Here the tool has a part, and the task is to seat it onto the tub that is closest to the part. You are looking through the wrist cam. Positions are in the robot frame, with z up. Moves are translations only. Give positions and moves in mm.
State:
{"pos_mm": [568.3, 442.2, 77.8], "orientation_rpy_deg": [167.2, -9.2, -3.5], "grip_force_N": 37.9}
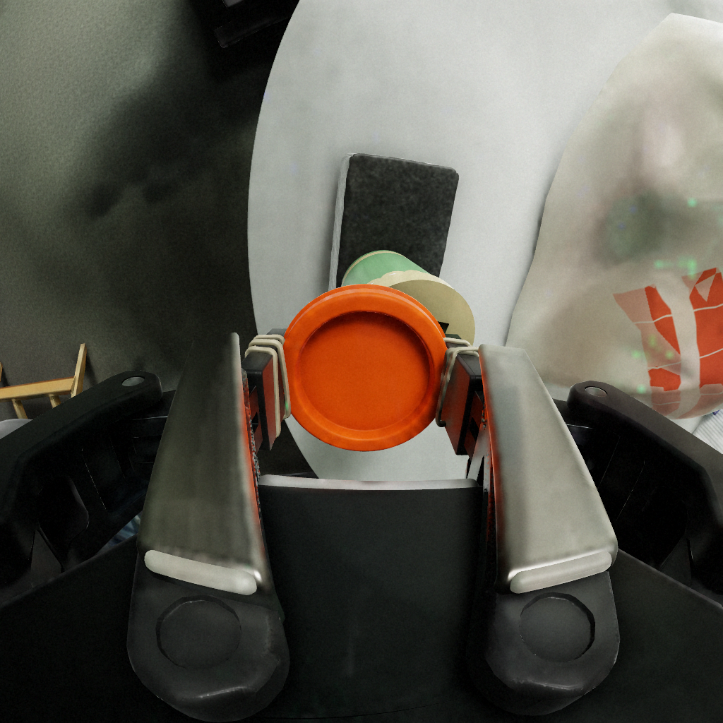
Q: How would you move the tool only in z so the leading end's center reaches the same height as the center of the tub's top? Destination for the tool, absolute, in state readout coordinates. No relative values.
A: [568.3, 442.2, 65.6]

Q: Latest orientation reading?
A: [167.2, -9.2, -3.5]
